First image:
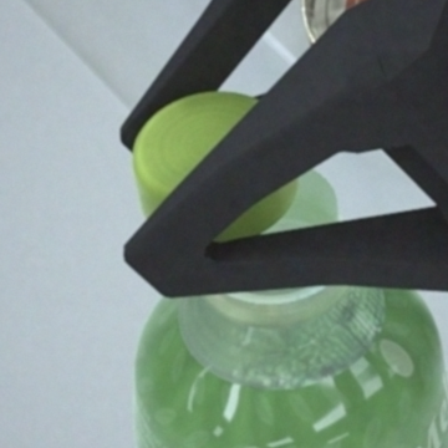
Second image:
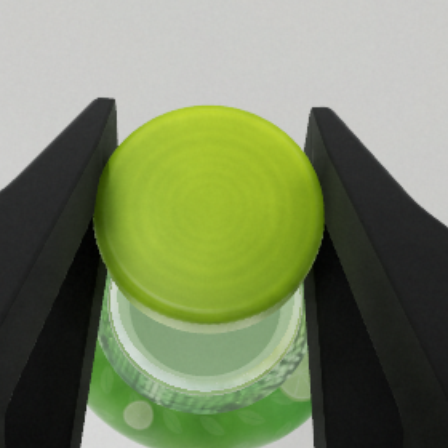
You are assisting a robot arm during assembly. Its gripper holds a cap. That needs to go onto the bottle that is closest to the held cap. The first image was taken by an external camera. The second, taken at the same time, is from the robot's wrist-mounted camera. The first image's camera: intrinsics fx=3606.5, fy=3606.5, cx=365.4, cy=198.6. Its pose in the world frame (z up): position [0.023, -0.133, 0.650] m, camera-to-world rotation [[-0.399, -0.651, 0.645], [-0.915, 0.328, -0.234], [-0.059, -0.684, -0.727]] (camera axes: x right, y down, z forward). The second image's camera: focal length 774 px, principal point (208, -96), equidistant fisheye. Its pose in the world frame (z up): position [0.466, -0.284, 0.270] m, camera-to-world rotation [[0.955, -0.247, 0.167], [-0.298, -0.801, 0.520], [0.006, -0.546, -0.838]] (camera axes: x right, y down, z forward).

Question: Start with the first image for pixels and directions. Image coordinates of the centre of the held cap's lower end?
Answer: (218, 187)
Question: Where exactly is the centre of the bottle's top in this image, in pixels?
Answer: (270, 209)
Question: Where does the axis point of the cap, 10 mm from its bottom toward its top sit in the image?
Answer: (210, 151)
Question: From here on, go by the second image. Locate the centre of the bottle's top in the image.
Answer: (205, 295)
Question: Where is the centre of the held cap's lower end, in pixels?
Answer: (208, 227)
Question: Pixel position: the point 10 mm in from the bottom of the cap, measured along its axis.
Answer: (209, 211)
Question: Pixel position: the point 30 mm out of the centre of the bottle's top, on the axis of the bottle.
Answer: (206, 276)
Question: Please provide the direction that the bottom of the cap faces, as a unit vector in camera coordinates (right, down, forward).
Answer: [-0.01, 0.59, 0.81]
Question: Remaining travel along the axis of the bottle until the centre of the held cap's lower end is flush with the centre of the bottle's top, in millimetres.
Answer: 7 mm
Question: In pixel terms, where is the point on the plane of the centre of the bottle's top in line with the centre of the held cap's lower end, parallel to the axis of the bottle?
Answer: (208, 235)
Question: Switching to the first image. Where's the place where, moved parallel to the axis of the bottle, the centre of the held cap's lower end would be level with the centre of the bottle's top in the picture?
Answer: (222, 213)
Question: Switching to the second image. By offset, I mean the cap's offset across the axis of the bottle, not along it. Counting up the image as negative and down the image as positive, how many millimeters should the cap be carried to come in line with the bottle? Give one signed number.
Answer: +9 mm
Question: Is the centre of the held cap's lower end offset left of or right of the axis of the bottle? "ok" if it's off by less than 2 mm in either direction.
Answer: ok
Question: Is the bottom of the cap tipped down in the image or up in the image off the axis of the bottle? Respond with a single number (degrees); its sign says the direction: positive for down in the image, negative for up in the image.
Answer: 3.3
